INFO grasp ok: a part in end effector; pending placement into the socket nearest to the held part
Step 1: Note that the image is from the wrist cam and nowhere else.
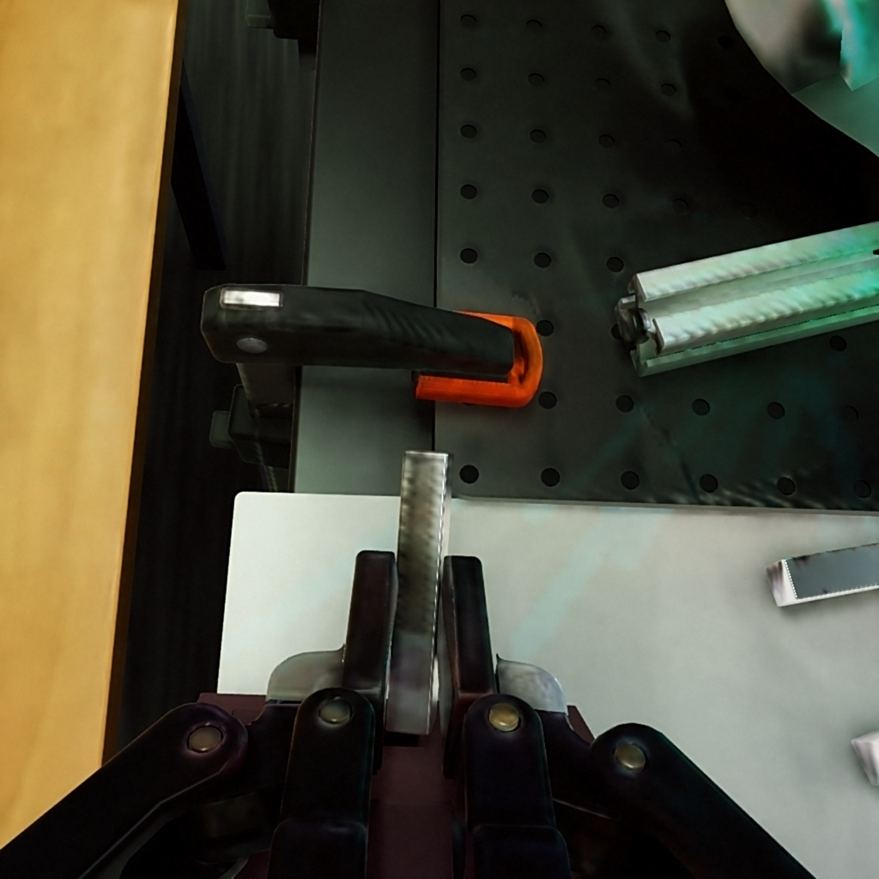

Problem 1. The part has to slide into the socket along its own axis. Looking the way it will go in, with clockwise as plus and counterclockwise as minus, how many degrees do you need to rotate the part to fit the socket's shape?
-13°
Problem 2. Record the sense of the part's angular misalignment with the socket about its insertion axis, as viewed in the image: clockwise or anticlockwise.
clockwise
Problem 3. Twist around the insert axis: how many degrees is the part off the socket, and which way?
13°, clockwise
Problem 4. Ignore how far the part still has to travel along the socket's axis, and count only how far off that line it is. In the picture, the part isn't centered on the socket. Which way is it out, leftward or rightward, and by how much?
Rightward, 4 mm
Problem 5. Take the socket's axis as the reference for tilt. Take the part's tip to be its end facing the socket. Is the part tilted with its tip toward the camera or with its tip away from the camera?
It's tilted 5° with its tip toward the camera.
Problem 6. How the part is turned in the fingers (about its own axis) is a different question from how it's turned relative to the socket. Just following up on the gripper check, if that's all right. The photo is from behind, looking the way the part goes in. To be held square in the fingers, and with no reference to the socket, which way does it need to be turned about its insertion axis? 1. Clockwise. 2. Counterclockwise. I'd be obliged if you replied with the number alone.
2
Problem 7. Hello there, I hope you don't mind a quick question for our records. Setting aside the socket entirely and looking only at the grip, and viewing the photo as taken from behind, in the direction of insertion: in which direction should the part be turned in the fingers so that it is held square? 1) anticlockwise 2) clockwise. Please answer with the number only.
1
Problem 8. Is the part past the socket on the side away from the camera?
No
